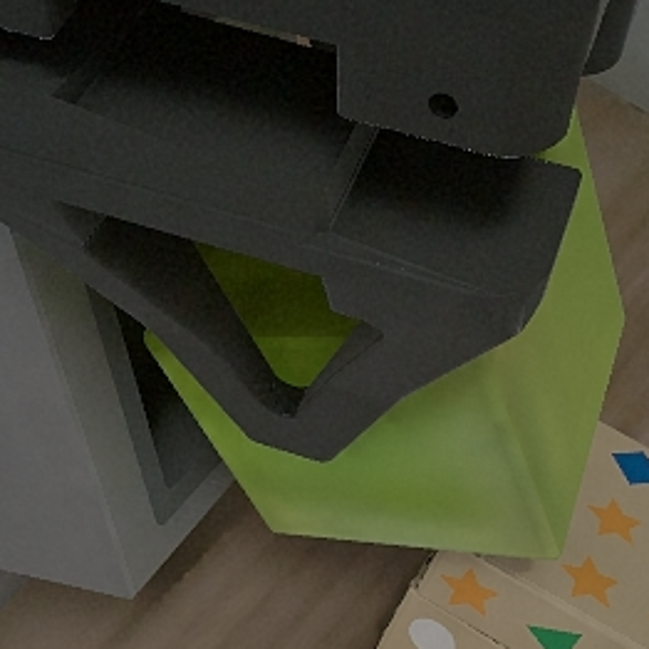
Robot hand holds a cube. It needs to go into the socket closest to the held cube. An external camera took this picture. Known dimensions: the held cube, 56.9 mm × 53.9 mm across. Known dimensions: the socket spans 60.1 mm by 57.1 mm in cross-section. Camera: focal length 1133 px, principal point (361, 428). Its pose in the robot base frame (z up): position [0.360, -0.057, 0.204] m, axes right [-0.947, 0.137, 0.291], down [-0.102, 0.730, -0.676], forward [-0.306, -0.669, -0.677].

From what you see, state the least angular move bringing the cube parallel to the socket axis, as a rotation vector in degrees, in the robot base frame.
[-3, -4, -1]

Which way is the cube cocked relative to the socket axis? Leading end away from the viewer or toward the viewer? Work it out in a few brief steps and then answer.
Leading end at (269, 326)
50 mm back along its center line: (527, 327)
If it were straight, that would be at (528, 352)
The difference has a component of 2.9 px toward the viewer
At about 1.79 px/mm, that's 2.9 / 1.79 = 1.6 mm
Its rear end leans asin(1.6 / 50) = 2° that way, so its leading end points away from the viewer
Final answer: Away

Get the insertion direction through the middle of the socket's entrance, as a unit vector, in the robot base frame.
[0.74, -0.50, -0.46]

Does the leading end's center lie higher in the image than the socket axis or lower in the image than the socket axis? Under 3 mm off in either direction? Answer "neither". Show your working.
Leading end at (269, 326), socket at (220, 272)
Gap along the axis ≈ 8.1 mm
Pushed straight in, it lands at (232, 322)
Its miss has a component of 49.1 px toward the bottom of the picture
Scale that way ≈ 5.41 px/mm
Offset = 49.1 / 5.41 = 9.1 mm
Final answer: Lower

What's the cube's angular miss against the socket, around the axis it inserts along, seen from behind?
18 degrees counterclockwise

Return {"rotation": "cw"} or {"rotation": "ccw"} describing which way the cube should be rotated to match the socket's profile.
{"rotation": "cw"}

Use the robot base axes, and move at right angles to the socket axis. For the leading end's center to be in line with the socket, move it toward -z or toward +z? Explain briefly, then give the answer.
Move toward the bottom of the picture ≈ -9.1 mm, along [-0.05, 0.64, -0.77]
Move away from the viewer ≈ -5.3 mm, along [-0.68, -0.59, -0.45]
z: -9.1 × -0.77 + -5.3 × -0.45 = 9.4 mm
Final answer: +z

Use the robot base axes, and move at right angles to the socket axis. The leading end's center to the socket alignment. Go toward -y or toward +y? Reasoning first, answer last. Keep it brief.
Move toward the bottom of the picture ≈ -9.1 mm, along [-0.05, 0.64, -0.77]
Move away from the viewer ≈ -5.3 mm, along [-0.68, -0.59, -0.45]
y: -9.1 × 0.64 + -5.3 × -0.59 = -2.7 mm
Final answer: -y

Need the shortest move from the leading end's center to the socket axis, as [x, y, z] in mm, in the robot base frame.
[4.0, -2.7, 9.3]

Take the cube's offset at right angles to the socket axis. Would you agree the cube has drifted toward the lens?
No
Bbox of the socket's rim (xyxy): [80, 65, 318, 492]
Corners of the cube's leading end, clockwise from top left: (269, 111), (365, 318), (269, 534), (135, 338)
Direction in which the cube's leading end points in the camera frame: [-0.89, -0.05, 0.46]
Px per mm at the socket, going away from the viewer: 3.0
